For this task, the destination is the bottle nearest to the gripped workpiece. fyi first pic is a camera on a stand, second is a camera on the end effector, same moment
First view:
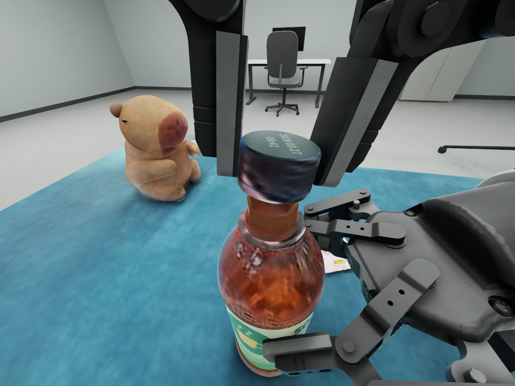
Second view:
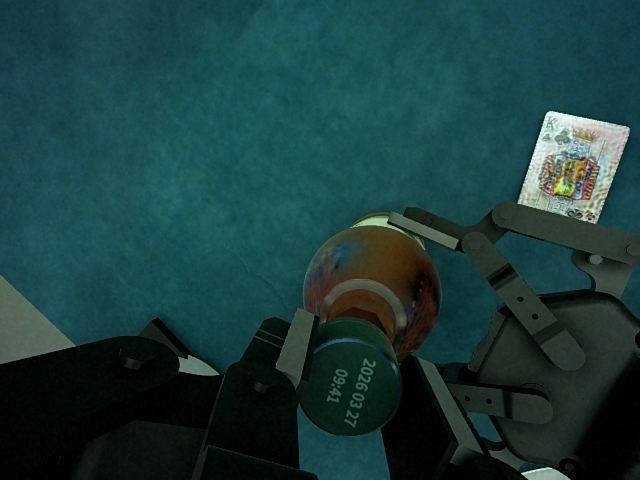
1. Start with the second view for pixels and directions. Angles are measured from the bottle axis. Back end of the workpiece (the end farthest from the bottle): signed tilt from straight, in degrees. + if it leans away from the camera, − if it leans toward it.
-2.2°
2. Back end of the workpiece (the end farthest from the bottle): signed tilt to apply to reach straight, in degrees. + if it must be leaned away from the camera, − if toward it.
2.2°
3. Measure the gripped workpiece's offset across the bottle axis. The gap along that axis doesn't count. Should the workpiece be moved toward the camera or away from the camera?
toward the camera
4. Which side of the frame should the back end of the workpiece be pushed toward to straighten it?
Left
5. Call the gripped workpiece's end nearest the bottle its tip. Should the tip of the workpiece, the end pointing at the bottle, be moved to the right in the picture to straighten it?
Yes
